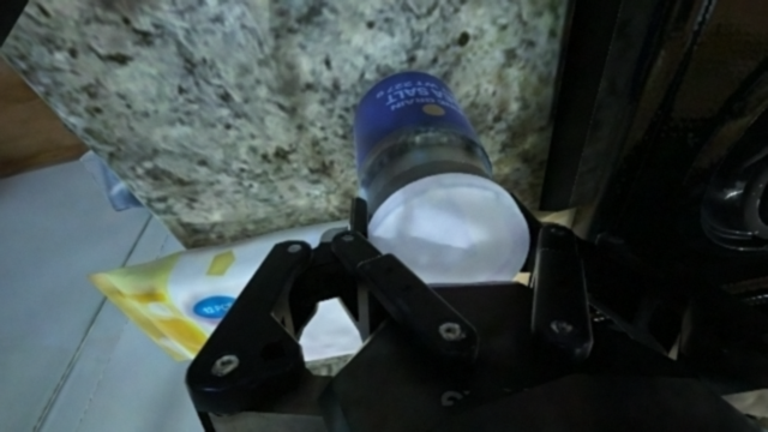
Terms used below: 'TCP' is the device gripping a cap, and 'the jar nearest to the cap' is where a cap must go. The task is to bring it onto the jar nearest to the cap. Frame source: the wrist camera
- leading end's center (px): x=442, y=242
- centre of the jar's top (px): x=432, y=214
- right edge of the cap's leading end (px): x=520, y=219
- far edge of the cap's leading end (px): x=458, y=292
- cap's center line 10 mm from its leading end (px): x=447, y=257
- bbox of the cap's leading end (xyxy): [364, 173, 520, 295]
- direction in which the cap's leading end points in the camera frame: [-0.05, -0.56, 0.82]
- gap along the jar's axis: 15 mm
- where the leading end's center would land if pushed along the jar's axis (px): x=434, y=218
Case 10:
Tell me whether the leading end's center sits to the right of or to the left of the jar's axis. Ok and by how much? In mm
0 mm
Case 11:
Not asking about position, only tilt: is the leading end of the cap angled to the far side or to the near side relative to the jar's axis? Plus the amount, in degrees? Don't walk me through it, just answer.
10 degrees to the far side
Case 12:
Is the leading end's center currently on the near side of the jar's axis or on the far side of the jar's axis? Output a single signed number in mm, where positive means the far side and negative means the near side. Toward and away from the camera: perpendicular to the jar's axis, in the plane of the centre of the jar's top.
+3
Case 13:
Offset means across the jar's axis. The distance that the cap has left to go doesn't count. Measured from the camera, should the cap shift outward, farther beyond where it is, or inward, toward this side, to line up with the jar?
Inward
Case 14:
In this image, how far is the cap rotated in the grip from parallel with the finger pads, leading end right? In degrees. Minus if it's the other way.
0
